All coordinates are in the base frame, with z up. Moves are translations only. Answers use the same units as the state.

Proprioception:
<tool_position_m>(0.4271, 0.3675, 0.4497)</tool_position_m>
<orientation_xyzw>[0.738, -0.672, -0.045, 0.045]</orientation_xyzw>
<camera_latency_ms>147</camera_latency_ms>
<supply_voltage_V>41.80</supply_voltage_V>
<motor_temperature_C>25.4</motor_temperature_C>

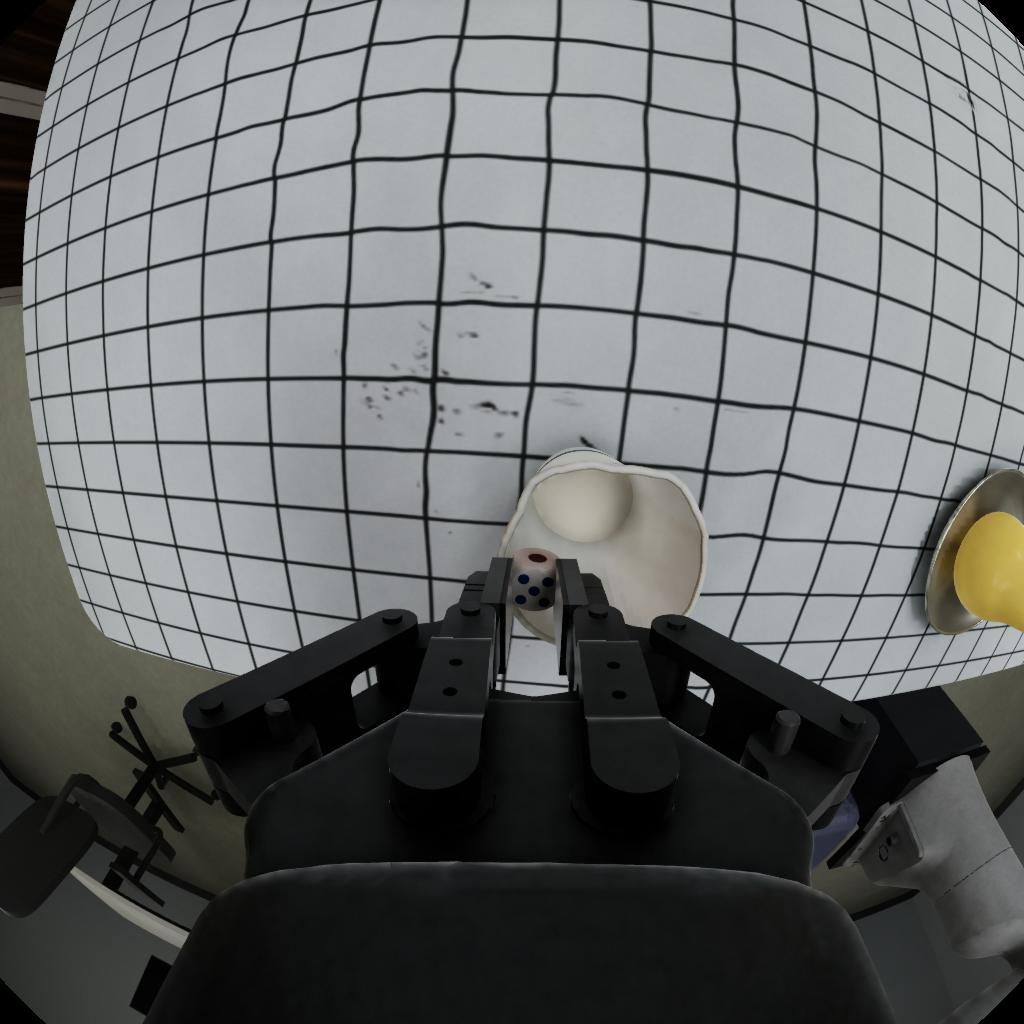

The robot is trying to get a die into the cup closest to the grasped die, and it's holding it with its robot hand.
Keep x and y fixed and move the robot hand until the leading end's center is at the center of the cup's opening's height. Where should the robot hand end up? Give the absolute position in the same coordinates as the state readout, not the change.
(0.4271, 0.3675, 0.4487)
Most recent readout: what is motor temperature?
25.4 C
